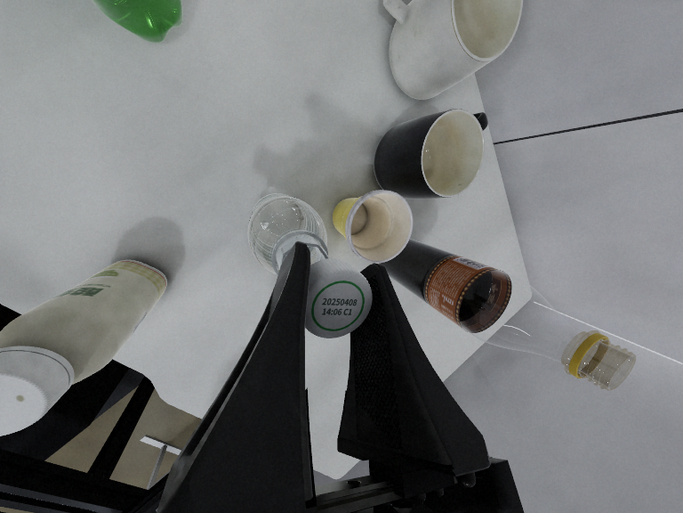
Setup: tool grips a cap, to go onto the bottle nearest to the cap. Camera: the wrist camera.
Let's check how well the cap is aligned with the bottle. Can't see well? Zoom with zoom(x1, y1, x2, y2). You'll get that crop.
zoom(240, 190, 380, 330)
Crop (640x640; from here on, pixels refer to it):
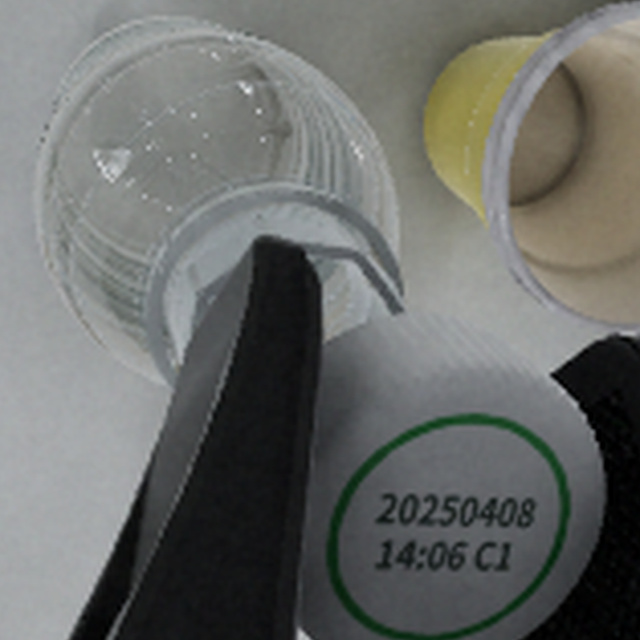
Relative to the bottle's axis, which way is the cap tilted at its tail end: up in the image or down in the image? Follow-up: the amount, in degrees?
0°
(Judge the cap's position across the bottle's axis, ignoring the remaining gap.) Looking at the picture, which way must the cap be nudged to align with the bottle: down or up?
Up
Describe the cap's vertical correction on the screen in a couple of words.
Move it up
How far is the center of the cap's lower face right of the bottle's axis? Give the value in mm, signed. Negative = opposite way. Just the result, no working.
6.4
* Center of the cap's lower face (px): (405, 459)
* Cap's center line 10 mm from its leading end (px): (437, 508)
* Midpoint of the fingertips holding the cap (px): (434, 335)
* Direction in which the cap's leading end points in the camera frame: [-0.34, -0.30, 0.89]
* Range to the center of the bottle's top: 11.2 cm
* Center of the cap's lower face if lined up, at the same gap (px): (338, 412)
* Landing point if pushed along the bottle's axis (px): (359, 392)
